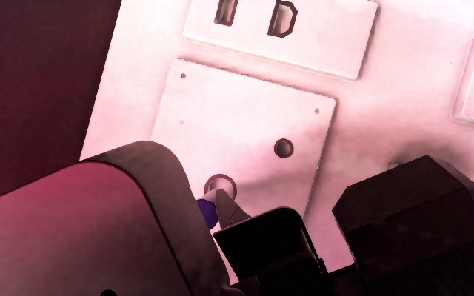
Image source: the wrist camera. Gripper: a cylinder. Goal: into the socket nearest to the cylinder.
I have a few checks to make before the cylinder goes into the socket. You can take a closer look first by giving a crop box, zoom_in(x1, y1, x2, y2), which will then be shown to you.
zoom_in(180, 140, 280, 240)
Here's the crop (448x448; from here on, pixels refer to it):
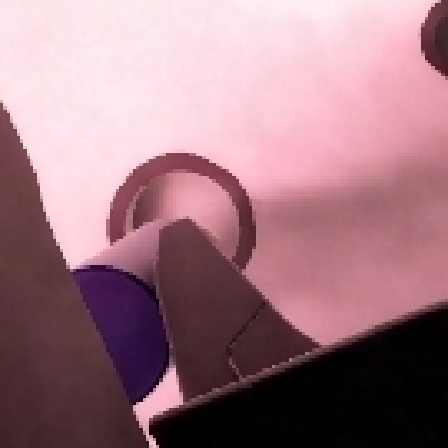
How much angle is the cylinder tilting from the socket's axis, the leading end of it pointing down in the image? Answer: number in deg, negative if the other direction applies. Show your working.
Leading end at (172,276)
30 mm back along its center line: (130,310)
If it were straight, that would be at (134,310)
The difference has a component of 0.0 px up in the image
At about 8.45 px/mm, that's 0.0 / 8.45 = 0.0 mm
Its back end leans asin(0.0 / 30) = 0° that way
Answer: 0
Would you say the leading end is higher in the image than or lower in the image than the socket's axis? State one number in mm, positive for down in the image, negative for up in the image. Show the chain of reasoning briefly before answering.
Leading end at (172,276), socket at (181,229)
Gap along the axis ≈ 17.1 mm
Pushed straight in, it lands at (190,260)
Its miss has a component of 31.4 px down in the image
Scale that way ≈ 6.86 px/mm
Offset = 31.4 / 6.86 = 4.6 mm
Answer: 4.6
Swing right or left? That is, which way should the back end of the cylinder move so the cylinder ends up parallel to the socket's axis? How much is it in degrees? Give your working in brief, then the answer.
Leading end at (172,276)
30 mm back along its center line: (130,310)
If it were straight, that would be at (134,310)
The difference has a component of 4.2 px left
At about 8.34 px/mm, that's 4.2 / 8.34 = 0.5 mm
Its back end leans asin(0.5 / 30) = 1° that way, so its leading end points right
Answer: right, 1 degree
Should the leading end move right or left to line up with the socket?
left
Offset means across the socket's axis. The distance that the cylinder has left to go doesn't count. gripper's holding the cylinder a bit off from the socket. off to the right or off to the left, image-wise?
to the right
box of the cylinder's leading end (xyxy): [115, 218, 230, 335]
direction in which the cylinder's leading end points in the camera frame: [0.12, 0.00, 0.99]
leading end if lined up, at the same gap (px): (163,242)
